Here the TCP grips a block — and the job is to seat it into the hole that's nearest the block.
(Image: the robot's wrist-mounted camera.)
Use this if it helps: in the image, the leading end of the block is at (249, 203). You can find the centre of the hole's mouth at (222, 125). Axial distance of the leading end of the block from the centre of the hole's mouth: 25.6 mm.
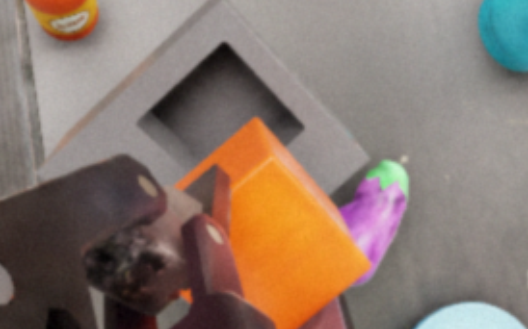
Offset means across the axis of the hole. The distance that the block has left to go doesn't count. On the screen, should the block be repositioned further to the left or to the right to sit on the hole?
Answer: It should be repositioned further to the left.

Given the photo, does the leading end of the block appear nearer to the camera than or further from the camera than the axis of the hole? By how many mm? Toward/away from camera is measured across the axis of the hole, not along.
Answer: Further, 22.3 mm

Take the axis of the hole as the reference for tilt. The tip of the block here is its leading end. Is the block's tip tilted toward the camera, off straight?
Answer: No.

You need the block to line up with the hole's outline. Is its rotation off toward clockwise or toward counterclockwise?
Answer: It's off toward clockwise.

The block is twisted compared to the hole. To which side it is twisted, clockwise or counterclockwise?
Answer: Clockwise

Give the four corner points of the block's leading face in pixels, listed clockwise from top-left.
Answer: (156, 199), (256, 114), (338, 207), (243, 287)

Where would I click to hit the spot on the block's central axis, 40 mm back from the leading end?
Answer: (261, 257)

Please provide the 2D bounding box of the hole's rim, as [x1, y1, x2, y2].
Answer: [134, 40, 307, 204]

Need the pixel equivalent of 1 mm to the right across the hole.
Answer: 2.6

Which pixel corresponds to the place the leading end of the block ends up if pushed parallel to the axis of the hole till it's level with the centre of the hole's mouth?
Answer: (244, 175)

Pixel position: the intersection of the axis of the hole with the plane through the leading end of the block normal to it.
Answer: (224, 147)

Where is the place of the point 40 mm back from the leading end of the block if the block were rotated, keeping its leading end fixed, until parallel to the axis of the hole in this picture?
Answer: (259, 263)
